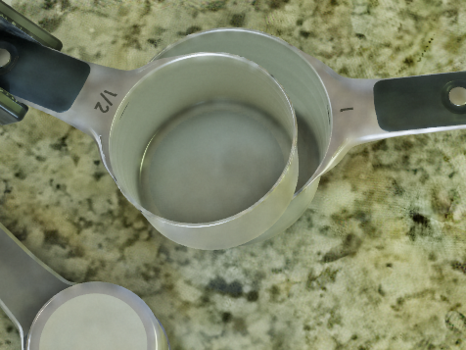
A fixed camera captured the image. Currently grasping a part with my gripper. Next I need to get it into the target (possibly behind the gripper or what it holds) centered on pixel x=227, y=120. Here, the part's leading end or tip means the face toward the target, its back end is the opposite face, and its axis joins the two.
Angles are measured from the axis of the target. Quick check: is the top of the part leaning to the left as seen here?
Yes.

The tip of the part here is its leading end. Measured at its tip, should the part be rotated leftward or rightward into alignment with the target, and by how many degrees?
Leftward, 6.7°

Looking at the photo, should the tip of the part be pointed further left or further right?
It should be pointed further left.

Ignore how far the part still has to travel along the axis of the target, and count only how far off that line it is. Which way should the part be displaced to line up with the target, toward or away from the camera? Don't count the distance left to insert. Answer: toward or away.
away

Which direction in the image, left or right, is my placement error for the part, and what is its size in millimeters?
Left, 7 mm

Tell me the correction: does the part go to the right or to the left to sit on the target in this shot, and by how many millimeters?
To the right, 7 millimeters

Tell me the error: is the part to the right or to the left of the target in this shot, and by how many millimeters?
To the left, 7 millimeters

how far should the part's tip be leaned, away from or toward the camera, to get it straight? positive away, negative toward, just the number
+2.1°

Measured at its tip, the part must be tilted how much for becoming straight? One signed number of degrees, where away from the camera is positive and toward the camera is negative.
+2.1°

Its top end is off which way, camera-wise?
Away from the camera.
